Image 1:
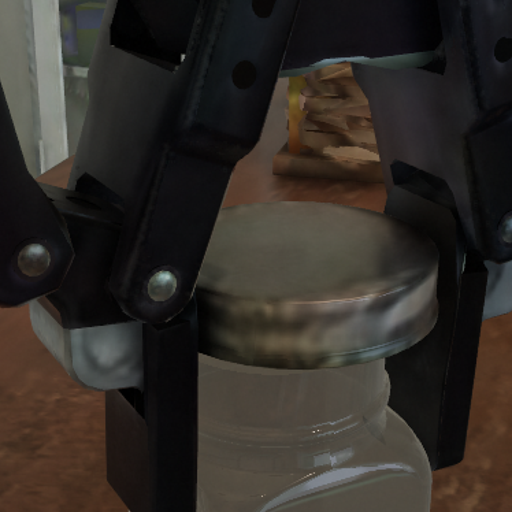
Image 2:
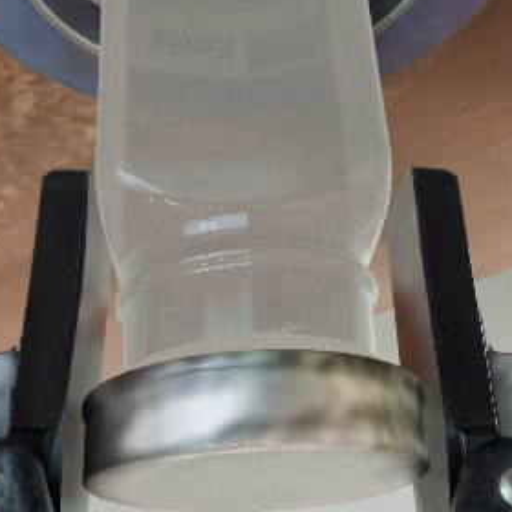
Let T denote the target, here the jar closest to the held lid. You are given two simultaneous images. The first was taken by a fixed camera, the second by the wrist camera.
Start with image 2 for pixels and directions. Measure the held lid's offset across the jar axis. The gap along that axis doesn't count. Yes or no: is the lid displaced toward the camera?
Yes
